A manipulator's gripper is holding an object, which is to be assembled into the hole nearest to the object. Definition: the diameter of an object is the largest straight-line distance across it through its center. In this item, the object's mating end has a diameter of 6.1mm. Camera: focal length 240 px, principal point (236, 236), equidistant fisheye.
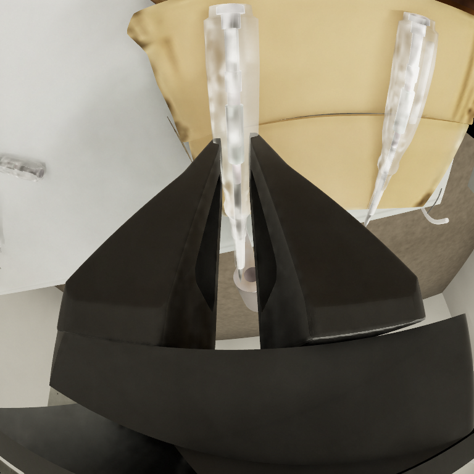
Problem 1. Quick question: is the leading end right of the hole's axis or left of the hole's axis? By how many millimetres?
left, 8.8 mm
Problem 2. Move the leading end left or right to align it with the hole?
right
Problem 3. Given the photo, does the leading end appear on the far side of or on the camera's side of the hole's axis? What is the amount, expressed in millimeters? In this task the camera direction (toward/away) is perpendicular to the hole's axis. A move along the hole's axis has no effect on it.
camera's side, 3.2 mm
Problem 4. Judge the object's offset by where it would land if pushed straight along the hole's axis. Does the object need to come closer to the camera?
No.
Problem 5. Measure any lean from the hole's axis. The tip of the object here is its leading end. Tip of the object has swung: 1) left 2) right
1
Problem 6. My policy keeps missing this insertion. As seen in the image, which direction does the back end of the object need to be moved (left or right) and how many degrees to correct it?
Left, 12 degrees
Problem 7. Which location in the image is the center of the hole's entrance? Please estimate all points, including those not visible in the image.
(252, 274)
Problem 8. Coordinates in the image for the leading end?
(240, 279)
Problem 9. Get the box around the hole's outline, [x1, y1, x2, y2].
[243, 267, 261, 282]
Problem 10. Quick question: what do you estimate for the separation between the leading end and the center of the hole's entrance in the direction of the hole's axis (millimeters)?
4.5 mm
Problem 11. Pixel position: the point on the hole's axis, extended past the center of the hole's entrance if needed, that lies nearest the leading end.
(251, 271)
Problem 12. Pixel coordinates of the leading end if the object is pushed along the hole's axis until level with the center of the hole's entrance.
(241, 283)
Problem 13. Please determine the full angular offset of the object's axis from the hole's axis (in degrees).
12°
